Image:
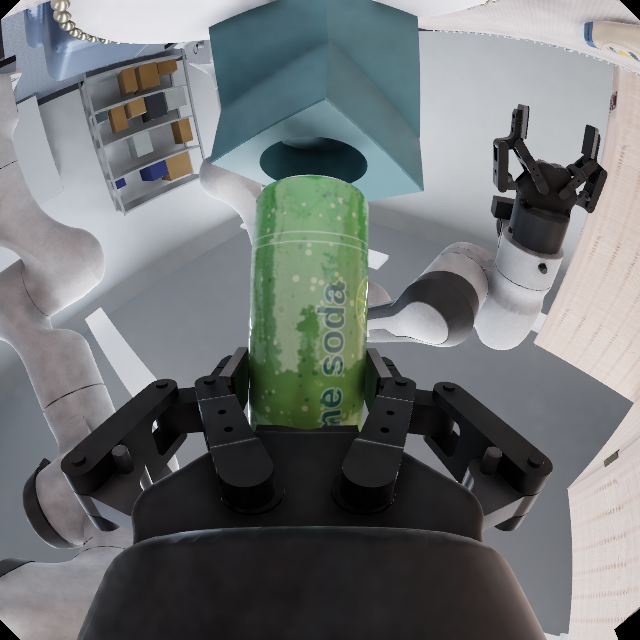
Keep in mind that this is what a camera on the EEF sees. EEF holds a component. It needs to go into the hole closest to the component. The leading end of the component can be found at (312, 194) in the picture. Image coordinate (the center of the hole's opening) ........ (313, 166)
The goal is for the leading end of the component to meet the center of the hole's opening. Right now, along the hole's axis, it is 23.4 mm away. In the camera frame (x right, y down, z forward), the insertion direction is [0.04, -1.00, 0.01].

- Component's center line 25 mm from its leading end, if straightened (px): (309, 241)
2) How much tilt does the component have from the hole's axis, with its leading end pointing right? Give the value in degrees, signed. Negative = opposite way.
-1
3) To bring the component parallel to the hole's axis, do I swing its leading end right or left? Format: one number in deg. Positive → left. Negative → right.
-1
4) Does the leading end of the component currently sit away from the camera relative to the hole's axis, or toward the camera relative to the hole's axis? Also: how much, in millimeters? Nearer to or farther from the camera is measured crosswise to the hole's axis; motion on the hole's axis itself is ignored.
11.5 mm toward
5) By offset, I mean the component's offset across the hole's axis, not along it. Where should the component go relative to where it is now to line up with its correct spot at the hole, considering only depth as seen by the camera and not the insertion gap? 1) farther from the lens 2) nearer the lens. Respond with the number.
1
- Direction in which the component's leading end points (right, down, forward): [0.03, -1.00, 0.00]
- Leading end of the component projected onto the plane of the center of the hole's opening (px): (314, 156)
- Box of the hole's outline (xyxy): [259, 136, 367, 188]
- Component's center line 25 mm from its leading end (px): (310, 241)
